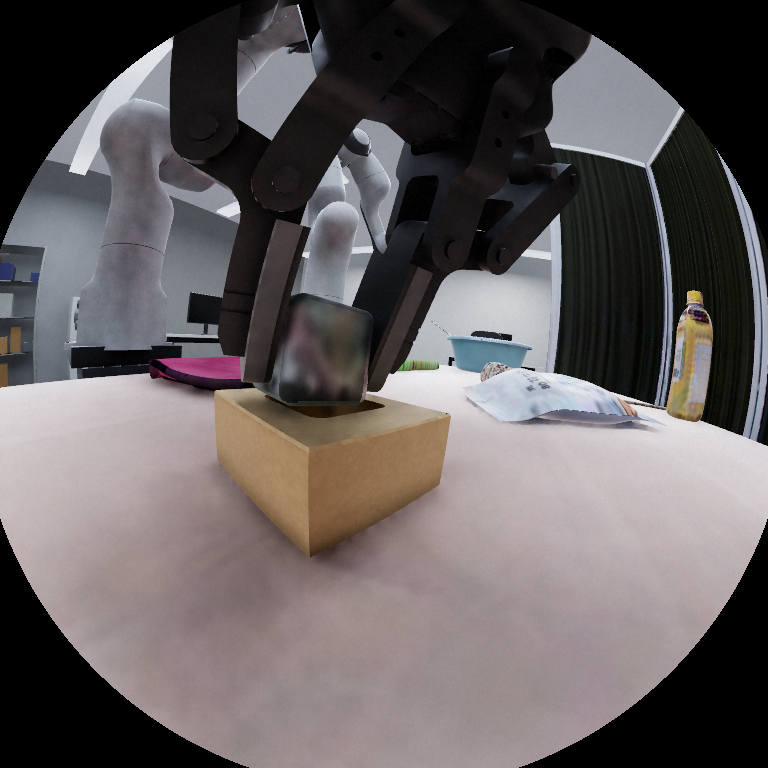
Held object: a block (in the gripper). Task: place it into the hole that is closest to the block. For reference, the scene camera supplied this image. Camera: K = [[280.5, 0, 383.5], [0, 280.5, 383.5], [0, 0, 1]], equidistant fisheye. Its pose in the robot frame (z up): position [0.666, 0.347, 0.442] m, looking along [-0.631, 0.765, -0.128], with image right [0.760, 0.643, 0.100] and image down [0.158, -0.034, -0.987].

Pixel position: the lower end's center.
(305, 397)
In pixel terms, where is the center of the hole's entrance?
(324, 400)
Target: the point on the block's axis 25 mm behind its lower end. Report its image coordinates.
(318, 306)
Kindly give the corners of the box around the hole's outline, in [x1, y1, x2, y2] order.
[258, 389, 394, 419]
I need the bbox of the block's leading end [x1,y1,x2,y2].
[249, 388, 370, 408]
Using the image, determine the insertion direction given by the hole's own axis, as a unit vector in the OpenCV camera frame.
[-0.10, 0.99, 0.13]
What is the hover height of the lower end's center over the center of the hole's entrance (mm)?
1.2 mm
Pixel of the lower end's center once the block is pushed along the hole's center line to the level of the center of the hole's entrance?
(305, 402)
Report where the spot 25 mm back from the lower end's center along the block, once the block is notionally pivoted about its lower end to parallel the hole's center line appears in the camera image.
(313, 305)
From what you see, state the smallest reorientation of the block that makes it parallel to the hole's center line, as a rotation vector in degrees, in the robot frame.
[4, 0, 0]
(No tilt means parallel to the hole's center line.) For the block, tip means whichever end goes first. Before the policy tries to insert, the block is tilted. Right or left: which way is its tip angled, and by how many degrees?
Left, 3 degrees
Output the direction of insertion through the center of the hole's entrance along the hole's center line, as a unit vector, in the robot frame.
[0.00, 0.00, -1.00]
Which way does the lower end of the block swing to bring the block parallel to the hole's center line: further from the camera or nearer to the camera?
Further
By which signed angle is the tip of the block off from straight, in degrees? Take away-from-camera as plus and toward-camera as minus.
-3°
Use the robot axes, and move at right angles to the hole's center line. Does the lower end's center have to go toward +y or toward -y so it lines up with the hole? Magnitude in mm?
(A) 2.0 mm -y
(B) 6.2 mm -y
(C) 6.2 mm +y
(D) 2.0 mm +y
C
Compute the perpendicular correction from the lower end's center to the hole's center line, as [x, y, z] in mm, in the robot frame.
[0.2, 6.2, 0.0]
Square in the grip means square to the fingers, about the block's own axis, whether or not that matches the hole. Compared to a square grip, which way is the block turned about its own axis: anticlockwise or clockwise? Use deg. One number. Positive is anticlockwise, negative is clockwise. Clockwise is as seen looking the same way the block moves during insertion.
11
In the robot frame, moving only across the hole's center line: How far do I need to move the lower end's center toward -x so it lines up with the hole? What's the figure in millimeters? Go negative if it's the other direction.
-0.2
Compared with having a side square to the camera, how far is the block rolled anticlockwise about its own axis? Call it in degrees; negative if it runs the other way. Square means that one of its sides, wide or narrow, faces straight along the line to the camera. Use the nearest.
30
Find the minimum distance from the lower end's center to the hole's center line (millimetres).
6.2 mm
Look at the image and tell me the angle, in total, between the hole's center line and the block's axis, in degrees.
4 degrees
